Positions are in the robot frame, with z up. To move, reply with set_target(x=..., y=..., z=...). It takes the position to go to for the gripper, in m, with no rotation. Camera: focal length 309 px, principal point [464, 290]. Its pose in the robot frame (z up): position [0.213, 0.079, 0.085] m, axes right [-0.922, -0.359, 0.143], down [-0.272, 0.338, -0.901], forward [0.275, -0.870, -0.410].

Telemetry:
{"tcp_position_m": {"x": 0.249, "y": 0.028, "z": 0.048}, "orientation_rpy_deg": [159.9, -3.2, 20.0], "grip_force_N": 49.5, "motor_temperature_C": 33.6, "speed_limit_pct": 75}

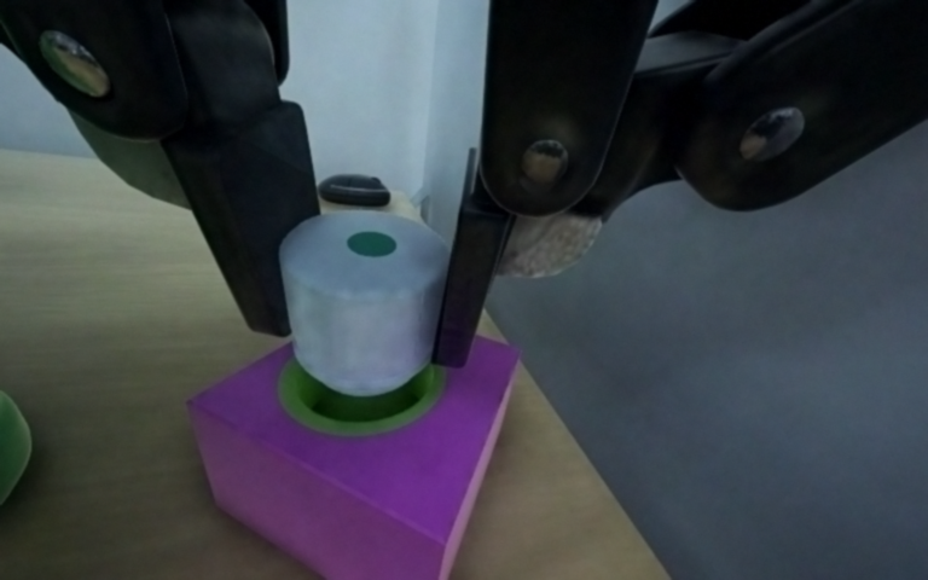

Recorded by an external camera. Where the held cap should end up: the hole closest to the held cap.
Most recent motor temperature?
33.6 C
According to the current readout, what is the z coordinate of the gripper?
0.048 m
